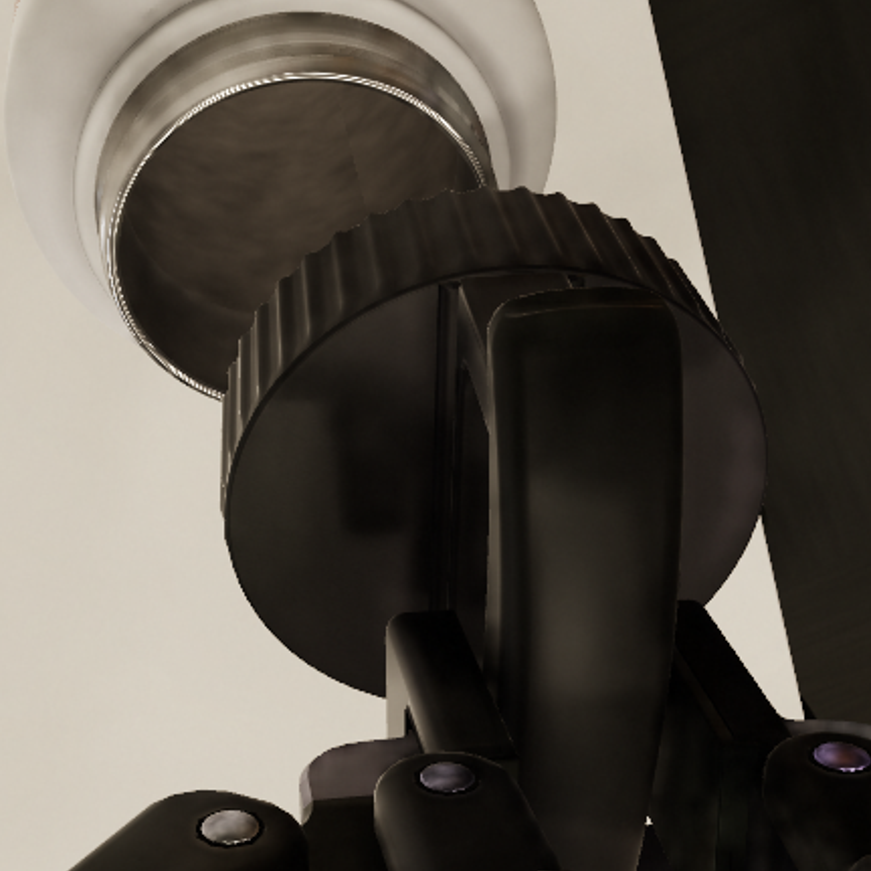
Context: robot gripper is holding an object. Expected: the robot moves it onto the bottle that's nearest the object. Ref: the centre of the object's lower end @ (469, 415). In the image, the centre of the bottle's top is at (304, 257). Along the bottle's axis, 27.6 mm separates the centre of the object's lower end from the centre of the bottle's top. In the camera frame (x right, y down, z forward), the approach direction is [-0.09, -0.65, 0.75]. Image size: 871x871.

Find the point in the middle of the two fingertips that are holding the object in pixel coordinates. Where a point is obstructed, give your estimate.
(542, 685)
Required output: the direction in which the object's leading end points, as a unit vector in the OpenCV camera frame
[-0.07, -0.60, 0.79]
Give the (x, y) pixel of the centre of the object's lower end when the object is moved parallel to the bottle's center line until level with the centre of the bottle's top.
(438, 305)
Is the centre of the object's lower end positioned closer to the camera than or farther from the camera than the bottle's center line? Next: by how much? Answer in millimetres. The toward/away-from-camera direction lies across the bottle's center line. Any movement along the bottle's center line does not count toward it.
farther, 14 mm
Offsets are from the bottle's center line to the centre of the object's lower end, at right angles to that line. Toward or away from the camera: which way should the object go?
Toward the camera
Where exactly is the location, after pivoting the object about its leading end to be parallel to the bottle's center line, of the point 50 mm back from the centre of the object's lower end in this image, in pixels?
(546, 682)
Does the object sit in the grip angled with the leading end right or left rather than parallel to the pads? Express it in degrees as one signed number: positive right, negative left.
-2
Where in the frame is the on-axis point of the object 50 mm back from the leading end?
(541, 662)
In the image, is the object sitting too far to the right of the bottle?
Yes
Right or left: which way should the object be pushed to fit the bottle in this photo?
It should be pushed to the left.
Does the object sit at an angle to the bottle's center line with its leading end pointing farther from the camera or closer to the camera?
farther
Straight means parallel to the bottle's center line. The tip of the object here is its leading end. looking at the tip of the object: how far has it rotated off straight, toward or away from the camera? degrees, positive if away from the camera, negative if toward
+4°
